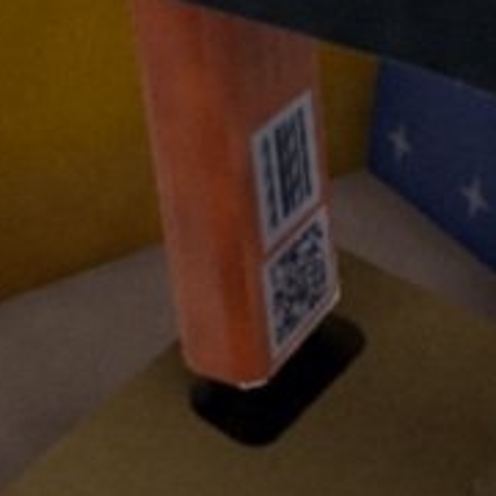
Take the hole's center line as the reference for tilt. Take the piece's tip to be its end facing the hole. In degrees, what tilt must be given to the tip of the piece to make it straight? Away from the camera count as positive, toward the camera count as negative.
+10°
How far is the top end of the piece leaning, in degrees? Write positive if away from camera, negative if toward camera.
+10°
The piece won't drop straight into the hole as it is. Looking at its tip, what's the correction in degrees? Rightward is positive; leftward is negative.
-5°
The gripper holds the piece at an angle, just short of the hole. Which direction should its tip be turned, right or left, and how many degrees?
Left, 5 degrees
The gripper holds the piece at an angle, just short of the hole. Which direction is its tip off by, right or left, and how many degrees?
Right, 5 degrees
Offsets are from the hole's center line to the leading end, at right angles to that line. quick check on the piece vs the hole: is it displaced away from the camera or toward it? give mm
away from the camera, 2.6 mm
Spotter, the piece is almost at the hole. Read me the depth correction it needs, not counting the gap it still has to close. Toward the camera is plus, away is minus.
+2.6 mm
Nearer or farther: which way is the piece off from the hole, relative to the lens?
Farther
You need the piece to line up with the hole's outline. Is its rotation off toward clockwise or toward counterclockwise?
It's off toward counterclockwise.
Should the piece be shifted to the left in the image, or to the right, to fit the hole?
It should be shifted to the right.
